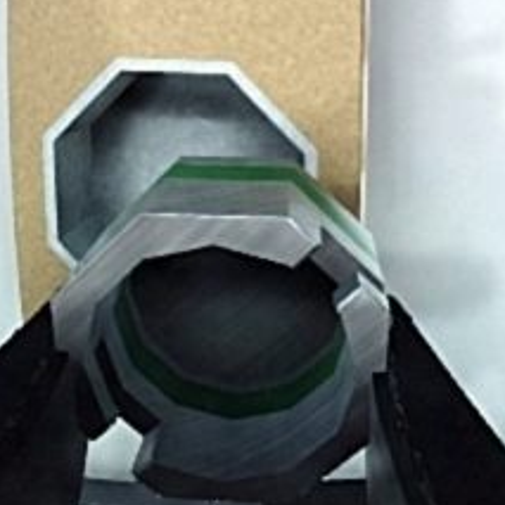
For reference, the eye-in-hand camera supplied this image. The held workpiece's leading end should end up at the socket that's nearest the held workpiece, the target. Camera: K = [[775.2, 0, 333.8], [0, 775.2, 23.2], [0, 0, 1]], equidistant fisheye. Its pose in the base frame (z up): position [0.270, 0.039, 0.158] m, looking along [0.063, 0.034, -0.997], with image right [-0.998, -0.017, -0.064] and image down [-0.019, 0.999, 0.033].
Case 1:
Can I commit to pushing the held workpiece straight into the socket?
No. Tilt the held workpiece's tail end 5 degrees to the left, pivoting on its leading end. Shift the held workpiece 12 mm to the left and 11 mm toward the top of the picture. Then push it straight in.
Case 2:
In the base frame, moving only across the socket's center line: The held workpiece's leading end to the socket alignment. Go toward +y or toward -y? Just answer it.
-y
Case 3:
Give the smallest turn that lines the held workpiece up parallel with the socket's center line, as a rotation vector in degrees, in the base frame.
[1, 5, 0]
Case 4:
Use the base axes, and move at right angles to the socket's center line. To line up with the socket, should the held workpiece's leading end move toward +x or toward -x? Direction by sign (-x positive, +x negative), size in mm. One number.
-12
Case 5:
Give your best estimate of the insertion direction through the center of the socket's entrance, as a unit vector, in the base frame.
[0.00, 0.00, -1.00]
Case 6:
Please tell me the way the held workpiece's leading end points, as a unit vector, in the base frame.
[0.09, -0.02, -1.00]
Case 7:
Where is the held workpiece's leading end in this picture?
(238, 283)
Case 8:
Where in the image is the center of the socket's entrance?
(174, 201)
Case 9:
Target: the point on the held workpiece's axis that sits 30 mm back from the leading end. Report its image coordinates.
(217, 373)
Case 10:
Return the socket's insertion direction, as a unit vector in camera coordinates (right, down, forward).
[0.06, -0.03, 1.00]
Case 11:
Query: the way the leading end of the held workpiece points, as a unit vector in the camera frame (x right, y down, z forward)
[-0.03, -0.05, 1.00]
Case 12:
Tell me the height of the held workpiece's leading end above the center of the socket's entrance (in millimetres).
7 mm
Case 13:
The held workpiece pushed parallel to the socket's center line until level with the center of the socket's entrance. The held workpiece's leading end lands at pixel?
(246, 268)
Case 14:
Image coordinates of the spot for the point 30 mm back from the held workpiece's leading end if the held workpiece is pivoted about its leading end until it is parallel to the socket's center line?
(195, 367)
